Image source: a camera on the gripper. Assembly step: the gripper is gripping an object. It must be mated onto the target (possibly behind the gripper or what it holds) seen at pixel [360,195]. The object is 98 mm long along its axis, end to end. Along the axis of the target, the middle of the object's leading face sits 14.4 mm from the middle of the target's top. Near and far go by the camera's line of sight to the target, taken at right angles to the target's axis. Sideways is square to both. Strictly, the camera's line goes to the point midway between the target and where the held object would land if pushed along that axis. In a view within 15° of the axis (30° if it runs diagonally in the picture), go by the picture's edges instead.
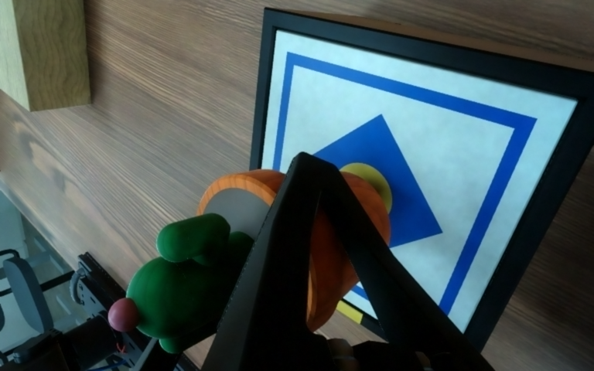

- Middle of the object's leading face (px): [344, 221]
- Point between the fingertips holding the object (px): [266, 206]
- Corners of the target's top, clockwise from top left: [275, 28], [579, 100], [448, 365], [252, 242]
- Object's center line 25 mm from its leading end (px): [307, 237]
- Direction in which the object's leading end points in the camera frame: [0.67, -0.17, 0.73]
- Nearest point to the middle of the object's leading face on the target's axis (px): [344, 205]
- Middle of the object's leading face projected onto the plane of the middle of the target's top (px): [360, 210]
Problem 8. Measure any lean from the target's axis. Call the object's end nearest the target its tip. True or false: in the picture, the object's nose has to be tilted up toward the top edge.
True
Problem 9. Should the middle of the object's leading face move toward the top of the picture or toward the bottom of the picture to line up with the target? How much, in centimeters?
0.57 cm up
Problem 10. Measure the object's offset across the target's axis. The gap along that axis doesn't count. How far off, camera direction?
4.7 mm too far from the camera.
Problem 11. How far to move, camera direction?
4.7 mm toward the camera.
